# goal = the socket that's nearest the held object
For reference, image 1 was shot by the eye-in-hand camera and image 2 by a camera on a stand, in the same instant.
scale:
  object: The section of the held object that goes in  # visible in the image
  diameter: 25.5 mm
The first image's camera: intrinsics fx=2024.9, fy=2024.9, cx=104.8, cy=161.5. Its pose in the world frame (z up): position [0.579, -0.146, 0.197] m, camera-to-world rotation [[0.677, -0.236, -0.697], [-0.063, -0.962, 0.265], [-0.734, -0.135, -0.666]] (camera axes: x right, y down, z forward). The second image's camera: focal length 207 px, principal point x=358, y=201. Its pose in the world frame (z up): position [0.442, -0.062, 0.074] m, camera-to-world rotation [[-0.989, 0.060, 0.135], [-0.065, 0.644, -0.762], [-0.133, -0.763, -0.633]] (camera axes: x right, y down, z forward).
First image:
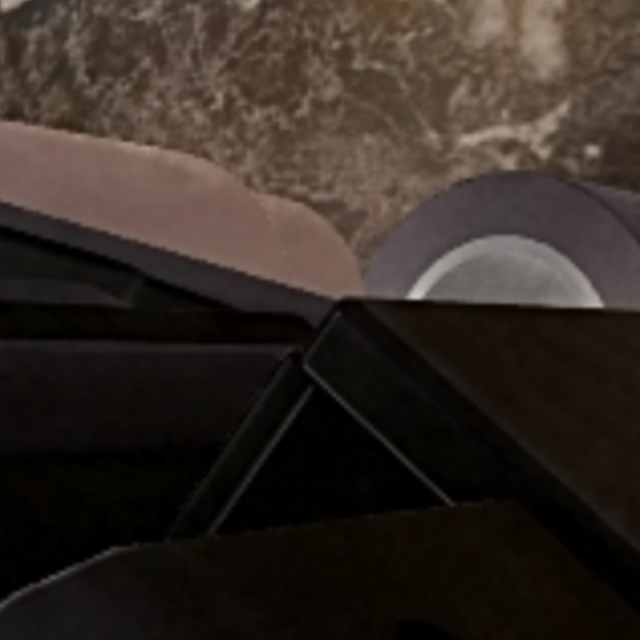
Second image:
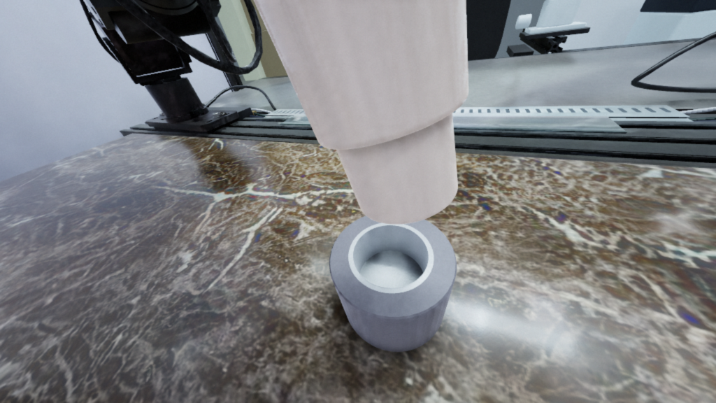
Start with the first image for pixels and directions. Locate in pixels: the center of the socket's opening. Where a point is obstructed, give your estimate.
x=495, y=376
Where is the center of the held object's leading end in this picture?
x=265, y=314
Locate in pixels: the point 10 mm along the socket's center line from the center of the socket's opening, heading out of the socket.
x=441, y=371
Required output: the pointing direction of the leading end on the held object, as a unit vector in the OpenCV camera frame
[0.57, 0.08, 0.81]
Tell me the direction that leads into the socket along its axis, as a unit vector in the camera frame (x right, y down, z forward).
[0.73, 0.14, 0.67]
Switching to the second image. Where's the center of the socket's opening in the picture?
x=389, y=252
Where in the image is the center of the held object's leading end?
x=405, y=194
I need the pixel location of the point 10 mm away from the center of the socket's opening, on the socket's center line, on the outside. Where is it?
x=388, y=235
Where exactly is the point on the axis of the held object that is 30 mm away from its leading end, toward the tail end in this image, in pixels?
x=374, y=67
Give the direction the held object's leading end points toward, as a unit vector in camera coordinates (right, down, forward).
[0.32, 0.80, 0.51]
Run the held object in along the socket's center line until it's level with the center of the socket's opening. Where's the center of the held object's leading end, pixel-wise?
x=404, y=264
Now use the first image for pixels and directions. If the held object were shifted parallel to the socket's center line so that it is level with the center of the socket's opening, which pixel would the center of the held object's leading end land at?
x=454, y=338
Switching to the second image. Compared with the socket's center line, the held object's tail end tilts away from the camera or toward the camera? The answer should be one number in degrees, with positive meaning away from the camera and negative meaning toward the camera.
5
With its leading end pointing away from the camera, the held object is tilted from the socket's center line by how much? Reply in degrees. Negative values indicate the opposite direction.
-5
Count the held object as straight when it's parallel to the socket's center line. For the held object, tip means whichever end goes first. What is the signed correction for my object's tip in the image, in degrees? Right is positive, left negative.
-12°
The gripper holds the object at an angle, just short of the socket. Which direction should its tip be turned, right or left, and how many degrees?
Left, 12 degrees
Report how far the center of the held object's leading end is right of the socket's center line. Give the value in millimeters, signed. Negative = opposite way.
5.5
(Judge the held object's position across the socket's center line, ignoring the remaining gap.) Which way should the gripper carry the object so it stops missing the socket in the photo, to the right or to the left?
It should carry it to the left.
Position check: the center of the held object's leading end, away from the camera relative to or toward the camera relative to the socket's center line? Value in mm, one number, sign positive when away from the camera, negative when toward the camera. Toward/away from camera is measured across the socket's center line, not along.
-5.1
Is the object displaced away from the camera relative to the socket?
No
